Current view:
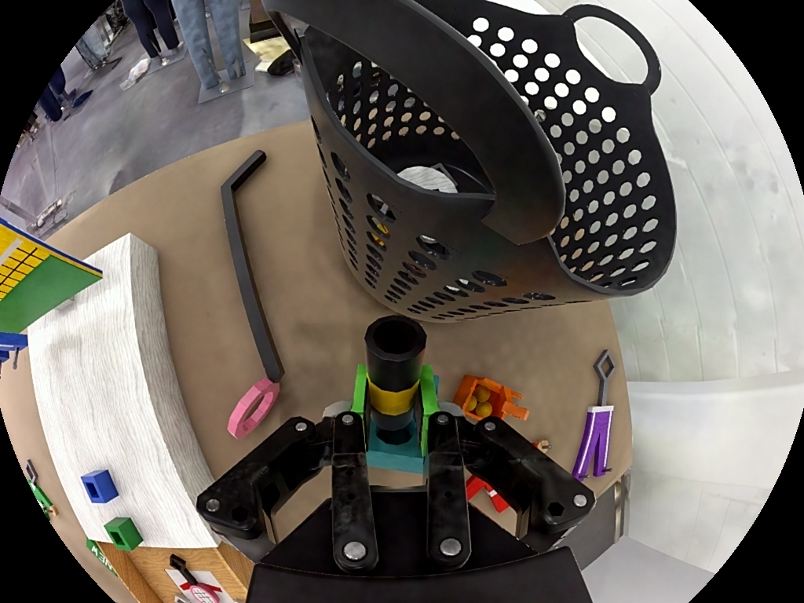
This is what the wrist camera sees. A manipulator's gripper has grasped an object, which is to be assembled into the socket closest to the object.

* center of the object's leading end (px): [391, 411]
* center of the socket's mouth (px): [394, 425]
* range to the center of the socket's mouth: 18.9 cm
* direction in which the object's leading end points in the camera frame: [-0.05, 0.75, 0.66]
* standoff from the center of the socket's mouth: 12.3 mm
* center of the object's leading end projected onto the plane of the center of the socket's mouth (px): [391, 420]
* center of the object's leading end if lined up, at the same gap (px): [395, 417]

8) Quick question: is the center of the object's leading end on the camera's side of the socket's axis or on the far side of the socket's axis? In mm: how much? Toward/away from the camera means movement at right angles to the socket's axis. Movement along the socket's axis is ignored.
3.9 mm to the far side

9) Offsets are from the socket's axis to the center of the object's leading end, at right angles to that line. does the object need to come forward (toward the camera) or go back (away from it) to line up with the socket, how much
forward, 3.9 mm

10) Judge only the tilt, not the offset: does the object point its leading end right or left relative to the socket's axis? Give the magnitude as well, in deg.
0 degrees
